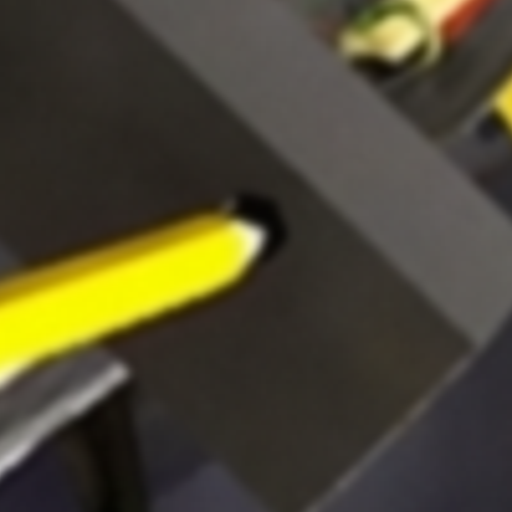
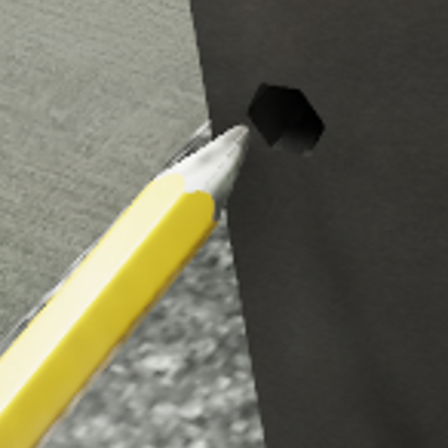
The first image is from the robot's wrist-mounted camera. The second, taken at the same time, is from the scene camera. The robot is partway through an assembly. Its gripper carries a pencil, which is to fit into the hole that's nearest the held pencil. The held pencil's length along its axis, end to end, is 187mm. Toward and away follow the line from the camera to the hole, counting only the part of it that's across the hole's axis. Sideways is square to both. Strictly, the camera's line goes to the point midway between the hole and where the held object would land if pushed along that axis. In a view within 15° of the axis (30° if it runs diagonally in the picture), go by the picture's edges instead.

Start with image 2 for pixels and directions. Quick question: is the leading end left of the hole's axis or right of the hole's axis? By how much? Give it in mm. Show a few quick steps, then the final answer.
Leading end at (245, 130), hole at (285, 119)
Gap along the axis ≈ 4.2 mm
Pushed straight in, it lands at (266, 107)
Its miss has a component of 23.1 px left
Scale that way ≈ 10.4 px/mm
Offset = 23.1 / 10.4 = 2.2 mm
So: 2.2 mm left

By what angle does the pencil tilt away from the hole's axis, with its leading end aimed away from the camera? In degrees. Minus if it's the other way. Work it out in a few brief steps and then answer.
Leading end at (245, 130)
30 mm back along its center line: (58, 358)
If it were straight, that would be at (72, 328)
The difference has a component of 36.2 px farther from the camera
At about 6.84 px/mm, that's 36.2 / 6.84 = 5.3 mm
Its tail end leans asin(5.3 / 30) = 10° that way, so its leading end points closer to the camera
So: -10
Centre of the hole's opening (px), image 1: (253, 227)
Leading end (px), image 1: (257, 234)
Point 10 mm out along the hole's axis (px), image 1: (220, 256)
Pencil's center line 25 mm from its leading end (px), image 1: (155, 271)
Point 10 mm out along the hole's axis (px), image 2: (236, 178)
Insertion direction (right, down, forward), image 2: [0.44, -0.59, 0.67]
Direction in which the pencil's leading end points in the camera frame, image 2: [0.50, -0.68, 0.53]
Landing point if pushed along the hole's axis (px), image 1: (271, 222)
